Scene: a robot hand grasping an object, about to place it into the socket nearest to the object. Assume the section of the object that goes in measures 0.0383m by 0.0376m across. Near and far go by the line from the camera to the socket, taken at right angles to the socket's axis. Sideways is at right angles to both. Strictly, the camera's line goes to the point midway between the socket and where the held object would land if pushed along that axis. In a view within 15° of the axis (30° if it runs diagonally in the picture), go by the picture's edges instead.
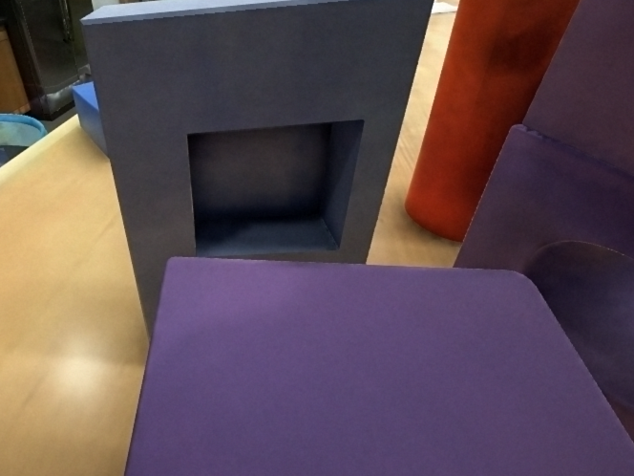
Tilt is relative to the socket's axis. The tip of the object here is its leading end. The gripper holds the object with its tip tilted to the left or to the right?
The tip is tilted to the right.
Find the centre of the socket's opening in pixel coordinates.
[270, 197]
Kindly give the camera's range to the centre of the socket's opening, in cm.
8.4 cm
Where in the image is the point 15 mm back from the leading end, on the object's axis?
[333, 453]
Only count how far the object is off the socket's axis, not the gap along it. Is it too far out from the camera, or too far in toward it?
Too far in toward the camera, 3 mm.
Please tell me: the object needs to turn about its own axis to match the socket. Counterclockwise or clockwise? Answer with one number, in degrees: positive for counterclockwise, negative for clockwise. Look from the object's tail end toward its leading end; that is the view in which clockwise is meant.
-8
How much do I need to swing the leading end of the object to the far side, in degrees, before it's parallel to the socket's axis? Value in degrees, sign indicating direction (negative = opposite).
11
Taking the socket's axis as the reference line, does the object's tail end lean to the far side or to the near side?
Far side
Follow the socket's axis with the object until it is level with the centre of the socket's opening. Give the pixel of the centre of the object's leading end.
[266, 188]
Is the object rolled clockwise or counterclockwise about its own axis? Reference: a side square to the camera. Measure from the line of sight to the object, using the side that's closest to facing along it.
Clockwise
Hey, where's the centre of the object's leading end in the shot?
[315, 316]
